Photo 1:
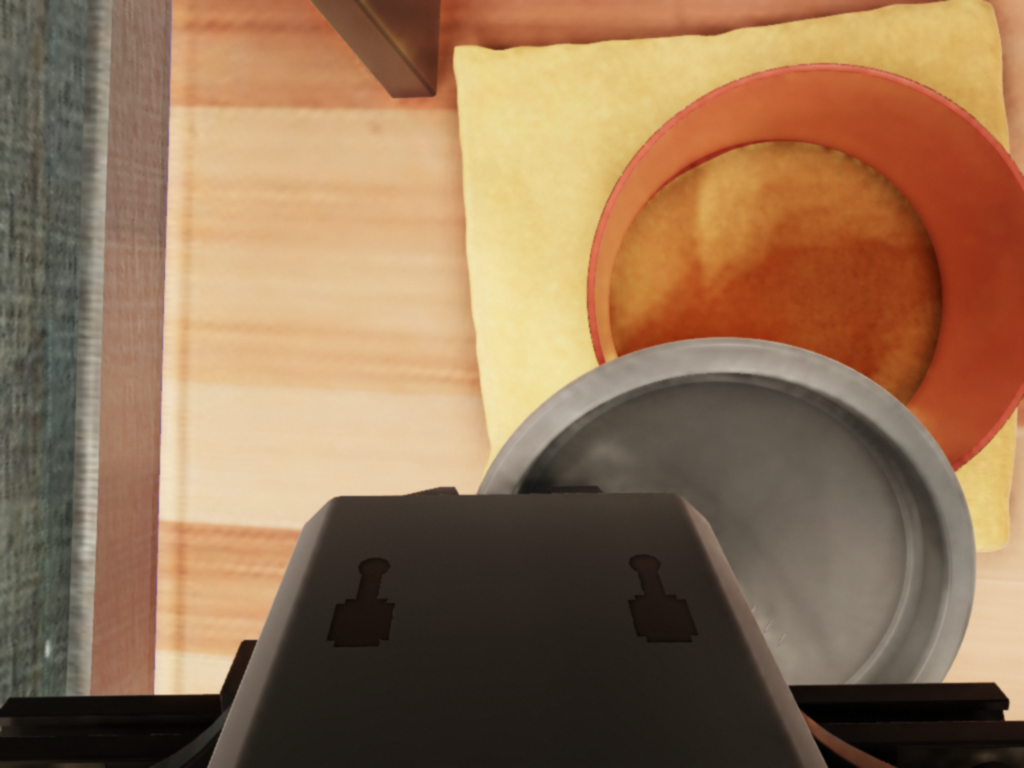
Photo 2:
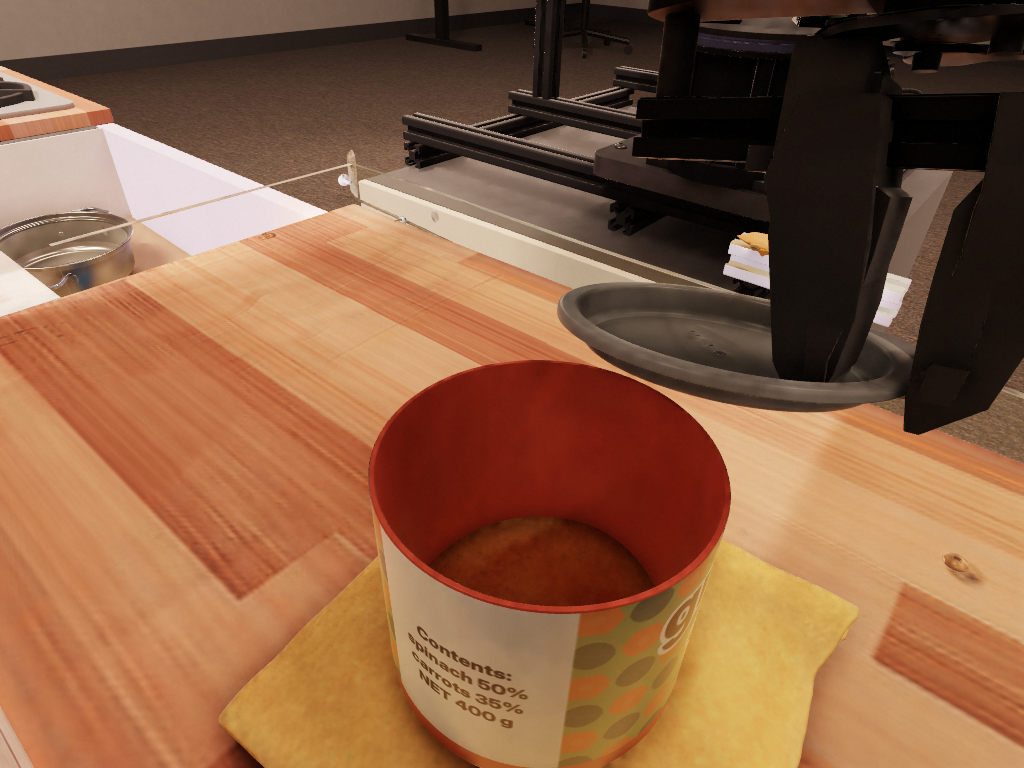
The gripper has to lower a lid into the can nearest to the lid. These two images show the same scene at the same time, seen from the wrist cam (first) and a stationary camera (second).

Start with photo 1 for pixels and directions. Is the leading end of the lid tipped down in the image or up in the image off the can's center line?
up
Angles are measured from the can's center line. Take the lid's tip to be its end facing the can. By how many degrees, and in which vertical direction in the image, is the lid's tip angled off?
14° up
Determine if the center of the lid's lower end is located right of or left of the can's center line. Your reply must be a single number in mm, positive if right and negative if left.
-14.6
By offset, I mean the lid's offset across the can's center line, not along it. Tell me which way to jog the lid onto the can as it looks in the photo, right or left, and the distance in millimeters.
Right, 14.6 millimeters
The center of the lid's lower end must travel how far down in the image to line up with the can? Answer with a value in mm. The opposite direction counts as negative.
-37.2
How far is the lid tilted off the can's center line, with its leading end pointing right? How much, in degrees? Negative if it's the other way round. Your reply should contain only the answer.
-4
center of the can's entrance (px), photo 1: [813, 292]
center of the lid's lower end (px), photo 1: [707, 565]
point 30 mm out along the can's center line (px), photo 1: [852, 280]
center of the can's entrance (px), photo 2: [548, 457]
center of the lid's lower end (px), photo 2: [718, 357]
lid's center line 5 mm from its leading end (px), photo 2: [724, 333]
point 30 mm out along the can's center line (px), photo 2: [560, 311]
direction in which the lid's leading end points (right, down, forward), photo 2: [-0.11, 0.92, 0.37]
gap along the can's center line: 8.9 mm
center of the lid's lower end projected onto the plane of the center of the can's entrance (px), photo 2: [709, 393]
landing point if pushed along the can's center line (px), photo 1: [704, 552]
